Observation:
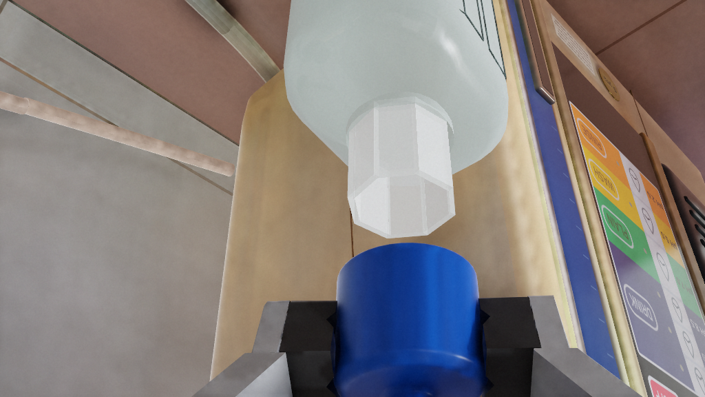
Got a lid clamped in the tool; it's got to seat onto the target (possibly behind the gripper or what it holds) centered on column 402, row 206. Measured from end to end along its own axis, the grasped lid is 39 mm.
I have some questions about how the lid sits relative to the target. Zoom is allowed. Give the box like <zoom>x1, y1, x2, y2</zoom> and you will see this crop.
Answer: <zoom>270, 60, 600, 390</zoom>
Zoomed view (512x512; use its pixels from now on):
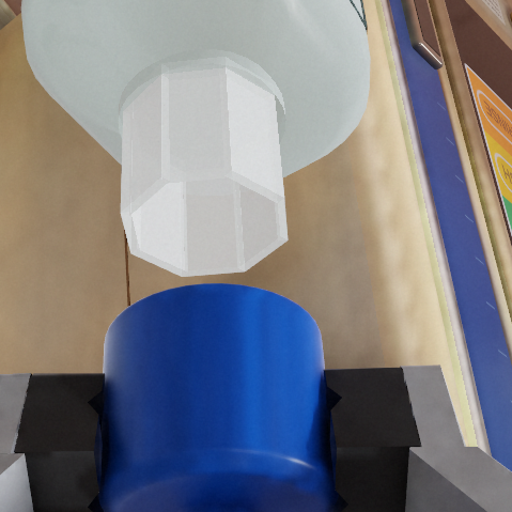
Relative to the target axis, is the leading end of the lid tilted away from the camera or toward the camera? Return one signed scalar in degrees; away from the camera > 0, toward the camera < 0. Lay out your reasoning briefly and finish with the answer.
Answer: If it were straight, the lid would be seen about 57° from end-on
It's seen about 58° from end-on
Its back end leans 58 - 57 = 1° away from the camera, so its leading end points toward the camera
So: -1
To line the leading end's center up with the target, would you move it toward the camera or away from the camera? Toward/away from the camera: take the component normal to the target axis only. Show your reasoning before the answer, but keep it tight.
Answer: Leading end at (212, 341), target at (205, 226)
Gap along the axis ≈ 13.7 mm
Pushed straight on, it lands at (209, 260)
Its miss has a component of 34.0 px away from the camera
Scale that way ≈ 4.43 px/mm
Offset = 34.0 / 4.43 = 7.7 mm
So: Toward
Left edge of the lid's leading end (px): (104, 344)
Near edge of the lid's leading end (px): (210, 279)
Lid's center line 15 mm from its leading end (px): (215, 443)
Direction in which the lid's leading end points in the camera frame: [0.02, -0.79, 0.62]
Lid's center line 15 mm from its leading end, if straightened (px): (216, 442)
